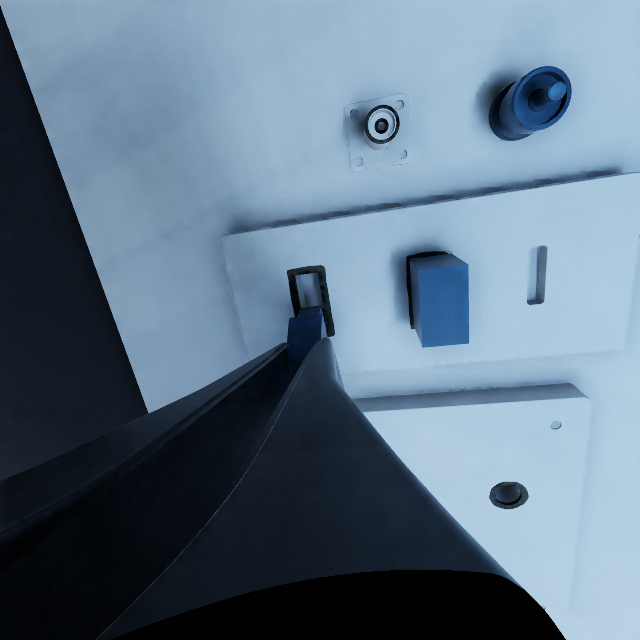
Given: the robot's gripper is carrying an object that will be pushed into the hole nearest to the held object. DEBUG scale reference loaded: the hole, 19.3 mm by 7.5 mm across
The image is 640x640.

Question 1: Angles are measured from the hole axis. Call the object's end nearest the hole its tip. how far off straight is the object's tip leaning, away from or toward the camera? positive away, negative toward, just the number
-4°
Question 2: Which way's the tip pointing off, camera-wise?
Toward the camera.
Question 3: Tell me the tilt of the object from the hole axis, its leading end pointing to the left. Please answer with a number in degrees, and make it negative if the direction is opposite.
+2
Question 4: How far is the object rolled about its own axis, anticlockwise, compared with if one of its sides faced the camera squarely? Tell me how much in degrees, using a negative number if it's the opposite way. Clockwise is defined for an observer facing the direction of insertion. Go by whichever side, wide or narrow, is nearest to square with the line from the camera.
+22
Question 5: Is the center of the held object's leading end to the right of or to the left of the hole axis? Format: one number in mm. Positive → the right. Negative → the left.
+4.7
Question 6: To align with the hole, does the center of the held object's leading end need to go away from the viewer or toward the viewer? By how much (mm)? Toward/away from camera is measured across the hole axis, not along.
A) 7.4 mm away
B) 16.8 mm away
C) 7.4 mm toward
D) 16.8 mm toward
C
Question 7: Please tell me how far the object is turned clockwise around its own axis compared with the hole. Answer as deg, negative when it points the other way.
-1
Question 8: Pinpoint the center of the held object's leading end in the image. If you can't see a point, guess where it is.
[316, 333]
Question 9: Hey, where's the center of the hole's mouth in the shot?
[311, 303]
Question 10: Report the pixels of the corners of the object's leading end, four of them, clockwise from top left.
[300, 308], [321, 305], [331, 357], [311, 359]
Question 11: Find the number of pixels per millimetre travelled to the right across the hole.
3.2
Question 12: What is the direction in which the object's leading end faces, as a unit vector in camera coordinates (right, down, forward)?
[0.09, -0.41, 0.91]
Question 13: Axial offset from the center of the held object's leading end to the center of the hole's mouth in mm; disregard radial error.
3.4 mm
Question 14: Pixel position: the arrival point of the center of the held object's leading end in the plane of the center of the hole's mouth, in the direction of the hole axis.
[317, 329]
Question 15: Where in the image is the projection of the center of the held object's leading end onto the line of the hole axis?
[309, 307]
